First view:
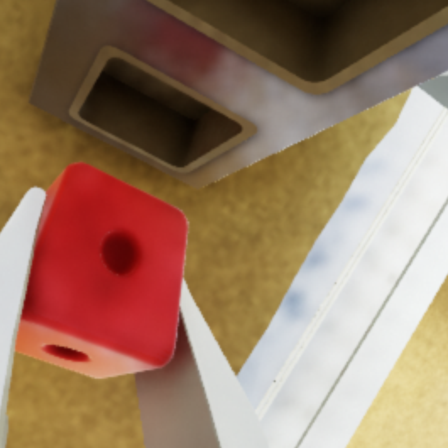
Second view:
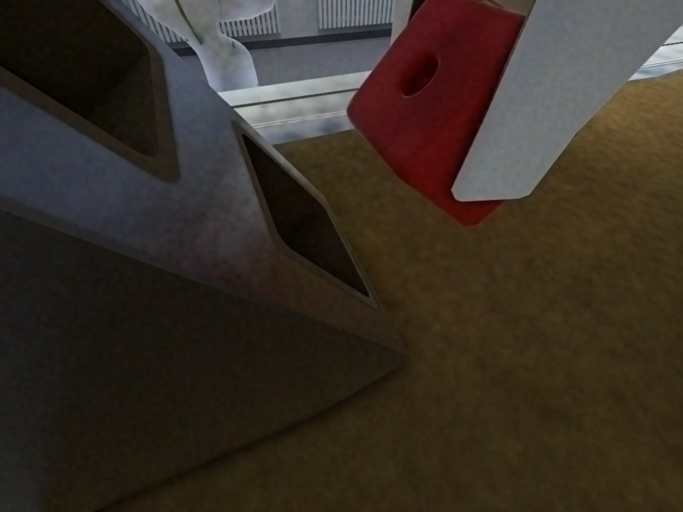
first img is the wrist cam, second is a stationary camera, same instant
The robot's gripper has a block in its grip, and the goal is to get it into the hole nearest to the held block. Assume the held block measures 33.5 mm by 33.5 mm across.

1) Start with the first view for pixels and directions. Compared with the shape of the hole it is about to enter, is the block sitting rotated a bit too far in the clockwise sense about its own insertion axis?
Yes

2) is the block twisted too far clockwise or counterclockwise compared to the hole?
clockwise

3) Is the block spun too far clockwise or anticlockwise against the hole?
clockwise

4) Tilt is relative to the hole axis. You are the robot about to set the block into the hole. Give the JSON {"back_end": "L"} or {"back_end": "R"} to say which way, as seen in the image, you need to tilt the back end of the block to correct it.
{"back_end": "L"}

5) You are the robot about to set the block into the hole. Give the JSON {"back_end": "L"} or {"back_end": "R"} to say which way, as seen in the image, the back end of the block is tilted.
{"back_end": "R"}

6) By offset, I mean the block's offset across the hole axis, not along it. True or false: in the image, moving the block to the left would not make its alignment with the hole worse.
False

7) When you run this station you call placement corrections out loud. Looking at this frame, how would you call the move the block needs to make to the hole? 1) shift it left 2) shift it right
2

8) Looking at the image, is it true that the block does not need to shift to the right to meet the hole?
No

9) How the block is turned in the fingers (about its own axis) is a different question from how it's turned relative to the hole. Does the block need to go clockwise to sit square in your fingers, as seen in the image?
Yes

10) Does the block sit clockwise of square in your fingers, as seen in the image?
No

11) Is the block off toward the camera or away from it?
away

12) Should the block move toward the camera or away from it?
toward

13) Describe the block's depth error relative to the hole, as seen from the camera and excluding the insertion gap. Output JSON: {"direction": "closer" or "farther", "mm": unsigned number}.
{"direction": "farther", "mm": 6.4}

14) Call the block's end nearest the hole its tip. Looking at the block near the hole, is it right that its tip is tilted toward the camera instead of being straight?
No

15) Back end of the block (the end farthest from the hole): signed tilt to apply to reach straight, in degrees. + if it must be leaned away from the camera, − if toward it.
13°

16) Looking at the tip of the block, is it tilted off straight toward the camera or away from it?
Away
